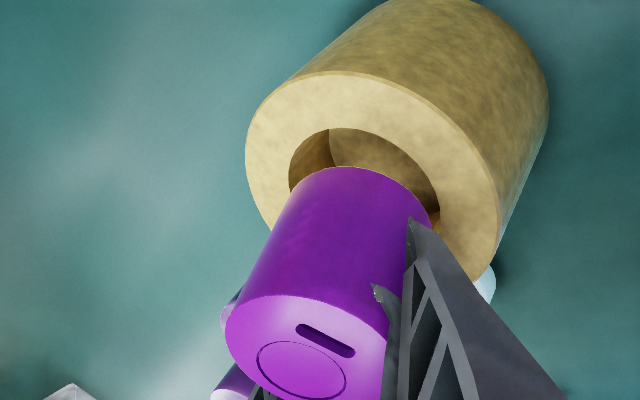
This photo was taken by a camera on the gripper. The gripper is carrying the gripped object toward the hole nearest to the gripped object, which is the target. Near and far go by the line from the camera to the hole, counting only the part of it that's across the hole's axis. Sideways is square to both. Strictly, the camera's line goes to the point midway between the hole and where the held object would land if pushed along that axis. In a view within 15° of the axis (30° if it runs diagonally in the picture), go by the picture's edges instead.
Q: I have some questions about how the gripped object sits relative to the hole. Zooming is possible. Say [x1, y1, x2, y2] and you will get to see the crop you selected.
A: [150, 40, 510, 400]
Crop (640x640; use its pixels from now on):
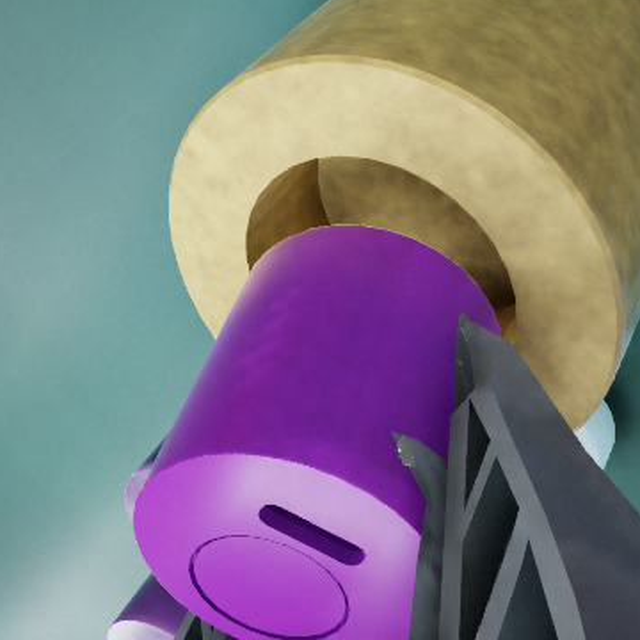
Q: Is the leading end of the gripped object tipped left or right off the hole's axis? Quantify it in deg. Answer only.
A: left, 11°
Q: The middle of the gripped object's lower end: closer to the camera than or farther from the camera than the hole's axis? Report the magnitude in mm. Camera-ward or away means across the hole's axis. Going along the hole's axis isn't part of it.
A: 0 mm
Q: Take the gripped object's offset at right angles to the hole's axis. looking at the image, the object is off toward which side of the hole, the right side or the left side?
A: the right side
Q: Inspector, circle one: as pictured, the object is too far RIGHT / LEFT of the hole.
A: Right
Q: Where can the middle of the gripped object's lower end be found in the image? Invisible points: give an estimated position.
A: (369, 331)
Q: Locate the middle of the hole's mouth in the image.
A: (374, 287)
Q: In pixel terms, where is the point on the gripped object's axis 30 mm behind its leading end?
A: (285, 567)
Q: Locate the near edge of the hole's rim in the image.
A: (443, 190)
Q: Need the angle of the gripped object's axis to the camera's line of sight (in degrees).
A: 44°
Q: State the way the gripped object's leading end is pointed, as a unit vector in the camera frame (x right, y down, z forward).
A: [0.27, -0.62, 0.73]
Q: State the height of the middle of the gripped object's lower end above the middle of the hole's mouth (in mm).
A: 6 mm
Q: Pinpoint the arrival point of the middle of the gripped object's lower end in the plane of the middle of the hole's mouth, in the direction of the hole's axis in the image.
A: (390, 301)
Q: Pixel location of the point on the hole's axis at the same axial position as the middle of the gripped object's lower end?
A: (351, 317)
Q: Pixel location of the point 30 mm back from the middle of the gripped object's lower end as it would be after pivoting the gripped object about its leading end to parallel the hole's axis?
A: (220, 538)
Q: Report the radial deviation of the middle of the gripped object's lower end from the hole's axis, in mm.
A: 2 mm
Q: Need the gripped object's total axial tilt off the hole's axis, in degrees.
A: 11°
